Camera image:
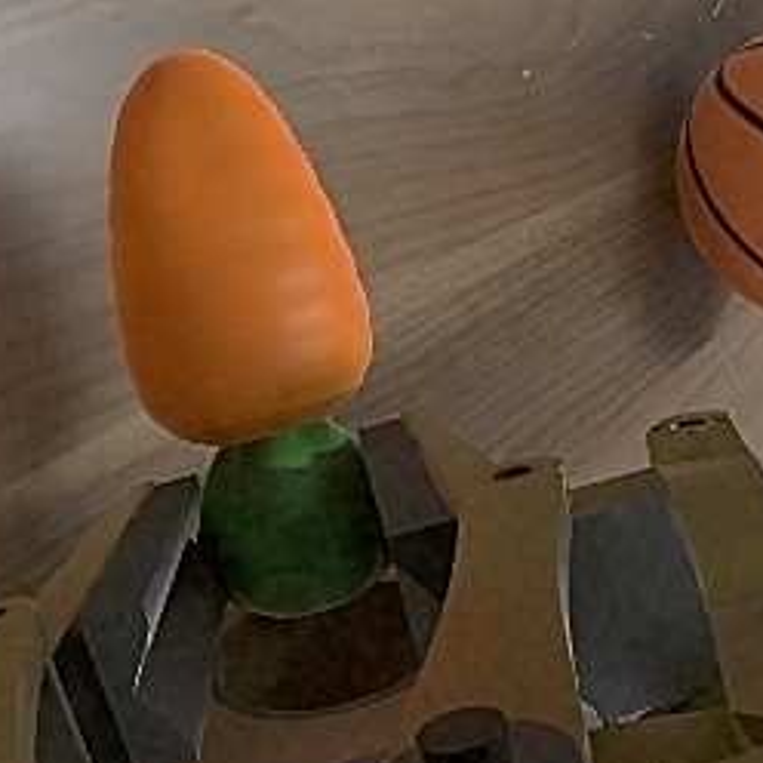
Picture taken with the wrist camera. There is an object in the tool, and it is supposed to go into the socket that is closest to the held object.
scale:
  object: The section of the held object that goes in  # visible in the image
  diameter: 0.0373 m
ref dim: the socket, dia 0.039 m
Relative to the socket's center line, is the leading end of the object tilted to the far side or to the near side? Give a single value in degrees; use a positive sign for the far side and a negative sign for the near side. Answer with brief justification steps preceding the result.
If it were straight, the object would be seen about 63° from end-on
It's seen about 76° from end-on
Its rear end leans 76 - 63 = 13° to the far side, so its leading end points to the near side
Answer: -13

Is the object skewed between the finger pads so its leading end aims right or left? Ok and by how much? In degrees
left, 1°

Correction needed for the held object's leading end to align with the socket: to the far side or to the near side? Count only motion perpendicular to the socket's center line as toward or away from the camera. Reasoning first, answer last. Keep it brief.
Leading end at (320, 606), socket at (332, 640)
Gap along the axis ≈ 2.8 mm
Pushed straight in, it lands at (324, 620)
Its miss has a component of 21.5 px to the far side
Scale that way ≈ 2.9 px/mm
Offset = 21.5 / 2.9 = 7.4 mm
Answer: near side
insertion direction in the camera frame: [0.21, 0.89, 0.40]
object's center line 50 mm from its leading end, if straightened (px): (241, 320)
